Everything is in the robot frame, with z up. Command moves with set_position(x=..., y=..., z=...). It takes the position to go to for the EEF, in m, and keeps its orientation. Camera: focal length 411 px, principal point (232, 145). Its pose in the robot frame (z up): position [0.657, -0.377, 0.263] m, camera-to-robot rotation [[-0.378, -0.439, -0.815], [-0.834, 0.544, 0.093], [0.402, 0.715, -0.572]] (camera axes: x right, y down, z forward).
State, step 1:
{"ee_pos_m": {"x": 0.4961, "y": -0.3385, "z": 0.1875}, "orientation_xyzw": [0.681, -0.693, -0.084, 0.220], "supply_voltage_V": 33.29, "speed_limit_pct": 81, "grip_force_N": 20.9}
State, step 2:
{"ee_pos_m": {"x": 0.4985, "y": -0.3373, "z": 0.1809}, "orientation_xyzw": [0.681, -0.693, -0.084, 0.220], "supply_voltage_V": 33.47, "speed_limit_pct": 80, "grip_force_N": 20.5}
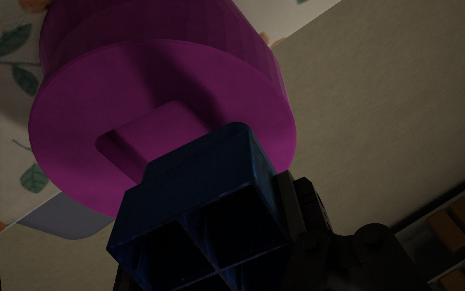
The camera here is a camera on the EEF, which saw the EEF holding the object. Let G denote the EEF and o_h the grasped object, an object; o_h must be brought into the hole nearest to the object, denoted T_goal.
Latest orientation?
[0.681, -0.693, -0.084, 0.220]
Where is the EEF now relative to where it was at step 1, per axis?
{"x": 0.0024, "y": 0.0012, "z": -0.0066}
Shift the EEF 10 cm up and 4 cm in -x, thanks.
set_position(x=0.4585, y=-0.3373, z=0.2809)
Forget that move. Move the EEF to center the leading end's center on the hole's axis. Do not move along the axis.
set_position(x=0.5045, y=-0.3117, z=0.1721)
